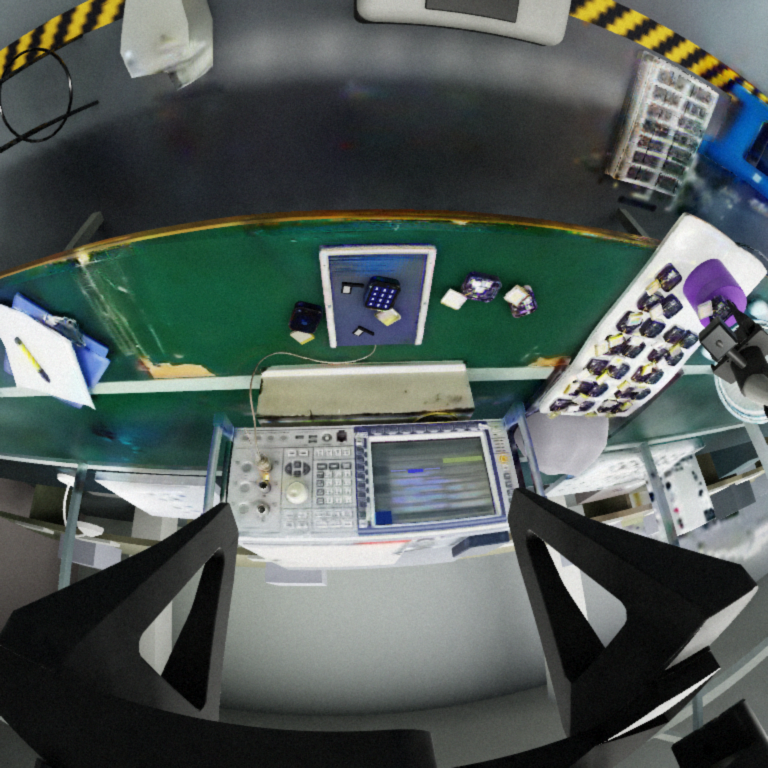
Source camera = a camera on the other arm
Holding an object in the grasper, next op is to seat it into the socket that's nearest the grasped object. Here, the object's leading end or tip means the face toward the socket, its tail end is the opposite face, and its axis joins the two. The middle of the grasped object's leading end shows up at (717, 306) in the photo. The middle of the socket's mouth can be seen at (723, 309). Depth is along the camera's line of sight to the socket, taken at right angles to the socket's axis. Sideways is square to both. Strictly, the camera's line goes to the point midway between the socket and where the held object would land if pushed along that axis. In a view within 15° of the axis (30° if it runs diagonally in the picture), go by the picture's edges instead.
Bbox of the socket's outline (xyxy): [706, 293, 739, 324]
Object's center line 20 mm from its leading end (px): (722, 315)
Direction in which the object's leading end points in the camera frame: [0.13, -0.80, 0.59]
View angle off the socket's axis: 49°
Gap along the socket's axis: 2.1 mm
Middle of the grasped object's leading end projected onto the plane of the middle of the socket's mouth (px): (717, 305)
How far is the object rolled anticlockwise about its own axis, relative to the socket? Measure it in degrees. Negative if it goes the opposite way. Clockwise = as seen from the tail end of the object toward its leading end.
4
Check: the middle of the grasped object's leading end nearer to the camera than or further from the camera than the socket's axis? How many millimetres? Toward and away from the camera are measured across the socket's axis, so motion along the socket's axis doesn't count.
Hard to tell from this view: probably between 19.0 mm nearer and 8.0 mm nearer. I'd look again from closer, or from another side.
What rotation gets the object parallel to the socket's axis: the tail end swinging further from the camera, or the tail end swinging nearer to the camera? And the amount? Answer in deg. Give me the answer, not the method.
Nearer, 5°
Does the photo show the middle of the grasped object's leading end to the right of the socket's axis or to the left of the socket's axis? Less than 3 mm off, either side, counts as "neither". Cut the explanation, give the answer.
Left
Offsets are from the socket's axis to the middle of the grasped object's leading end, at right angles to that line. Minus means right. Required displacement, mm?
-6.4 mm
